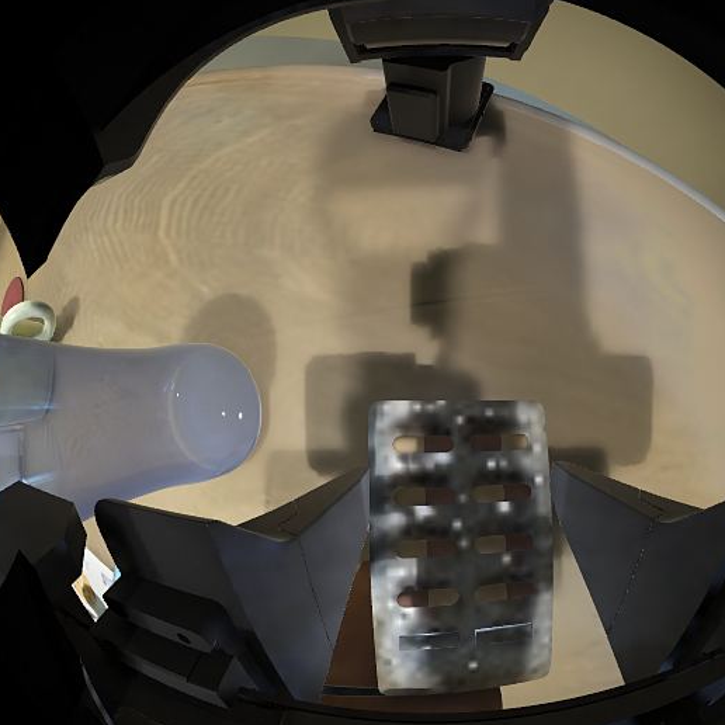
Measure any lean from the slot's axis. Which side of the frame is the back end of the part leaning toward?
Right
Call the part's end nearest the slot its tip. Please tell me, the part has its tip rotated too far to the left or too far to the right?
Too far to the left.
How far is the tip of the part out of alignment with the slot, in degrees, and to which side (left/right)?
3 degrees, left
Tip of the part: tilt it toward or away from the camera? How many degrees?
Away, 18°
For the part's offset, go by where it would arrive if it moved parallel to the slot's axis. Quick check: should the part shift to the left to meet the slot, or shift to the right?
It should shift to the left.
